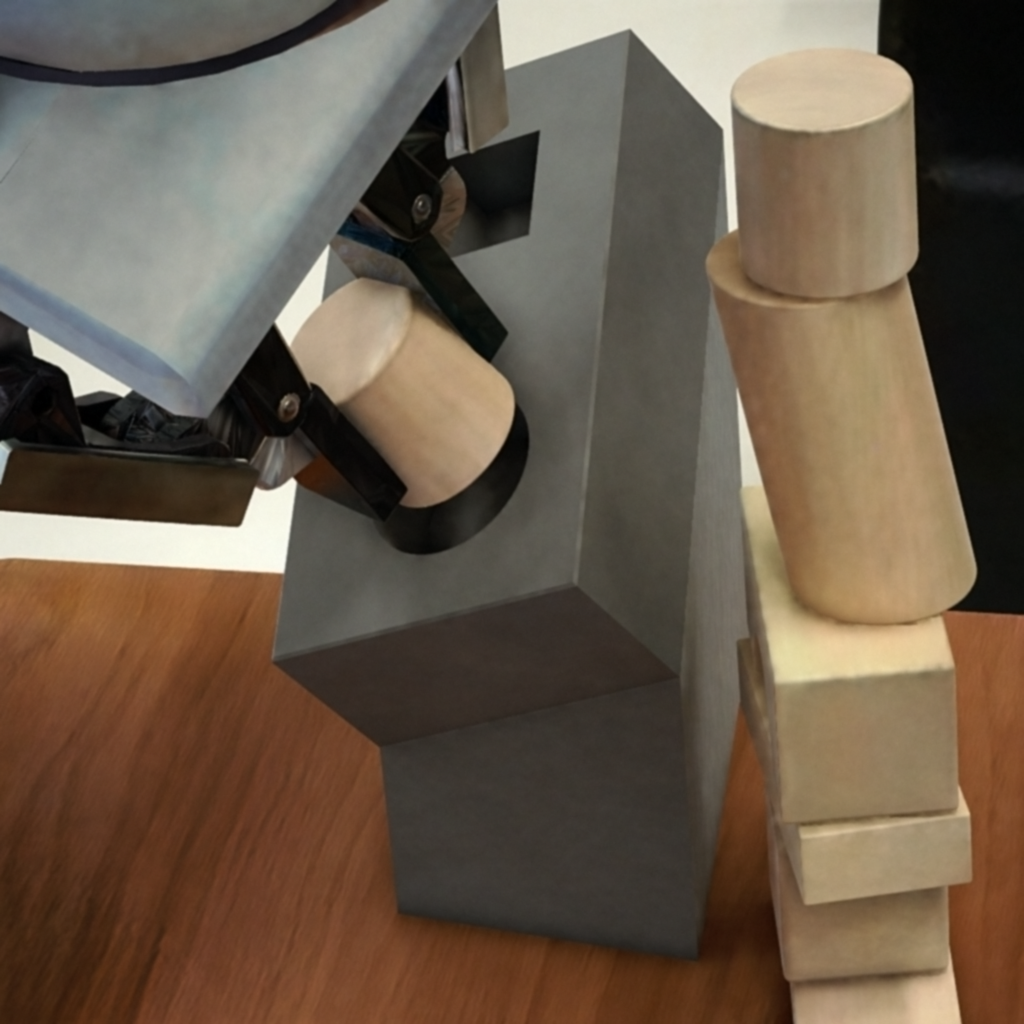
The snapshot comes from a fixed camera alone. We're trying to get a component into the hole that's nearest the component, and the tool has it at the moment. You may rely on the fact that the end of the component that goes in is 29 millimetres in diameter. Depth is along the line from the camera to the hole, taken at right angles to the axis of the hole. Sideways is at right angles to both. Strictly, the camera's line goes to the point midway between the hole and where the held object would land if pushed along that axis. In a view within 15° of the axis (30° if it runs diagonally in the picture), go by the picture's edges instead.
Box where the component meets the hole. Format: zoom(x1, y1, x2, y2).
zoom(280, 280, 650, 650)
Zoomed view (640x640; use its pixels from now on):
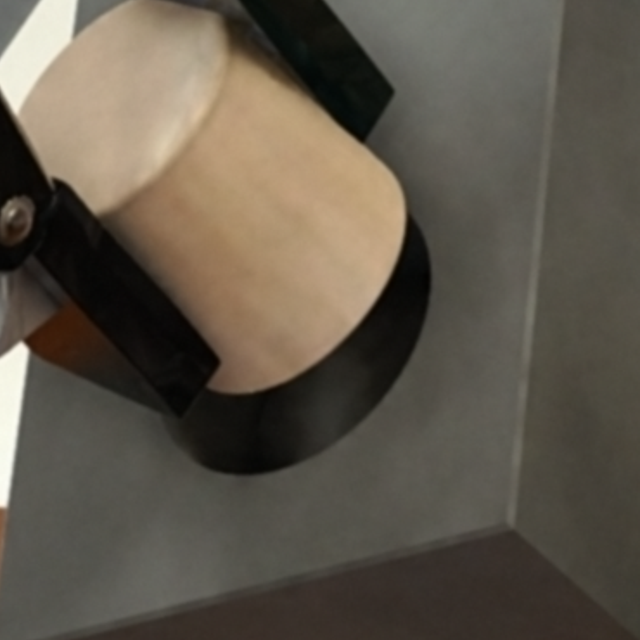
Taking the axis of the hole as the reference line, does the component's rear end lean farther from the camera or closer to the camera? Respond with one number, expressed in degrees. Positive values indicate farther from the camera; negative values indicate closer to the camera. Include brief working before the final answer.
Leading end at x=294, y=277
20 mm back along its center line: x=171, y=164
If it were straight, that would be at x=183, y=177
The difference has a component of 18.6 px farther from the camera
At about 6.67 px/mm, that's 18.6 / 6.67 = 2.8 mm
Its rear end leans asin(2.8 / 20) = 8° that way, so its leading end points closer to the camera
Final answer: +8
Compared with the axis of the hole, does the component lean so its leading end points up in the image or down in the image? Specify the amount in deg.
1° down
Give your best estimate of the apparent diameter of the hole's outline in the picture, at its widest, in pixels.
331
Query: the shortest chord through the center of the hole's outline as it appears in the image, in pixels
223
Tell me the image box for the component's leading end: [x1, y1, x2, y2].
[183, 159, 408, 396]
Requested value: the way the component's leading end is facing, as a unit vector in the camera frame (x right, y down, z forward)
[0.60, 0.55, 0.58]
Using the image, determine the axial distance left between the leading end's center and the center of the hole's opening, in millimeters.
2.7
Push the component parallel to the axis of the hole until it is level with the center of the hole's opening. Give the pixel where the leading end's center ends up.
x=309, y=290
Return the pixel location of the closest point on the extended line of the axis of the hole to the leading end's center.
x=277, y=316
